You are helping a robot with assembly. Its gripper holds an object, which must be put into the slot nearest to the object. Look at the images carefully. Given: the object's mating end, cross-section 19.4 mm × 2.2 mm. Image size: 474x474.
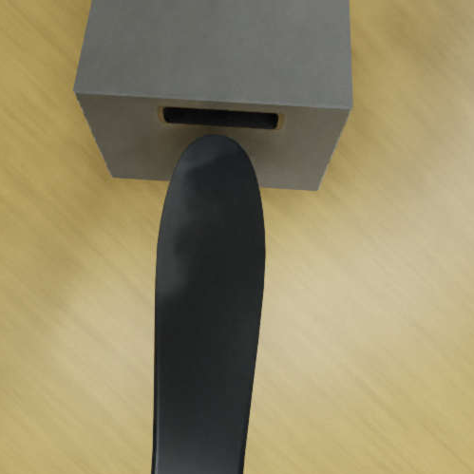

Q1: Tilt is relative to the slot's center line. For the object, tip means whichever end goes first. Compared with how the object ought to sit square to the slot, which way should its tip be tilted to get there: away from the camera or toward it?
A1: Toward it
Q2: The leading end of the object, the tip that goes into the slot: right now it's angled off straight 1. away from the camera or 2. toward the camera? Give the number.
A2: 1
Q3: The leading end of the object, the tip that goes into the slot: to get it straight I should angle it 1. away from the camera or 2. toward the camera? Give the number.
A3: 2
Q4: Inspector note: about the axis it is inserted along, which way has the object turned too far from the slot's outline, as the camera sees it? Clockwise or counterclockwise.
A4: clockwise
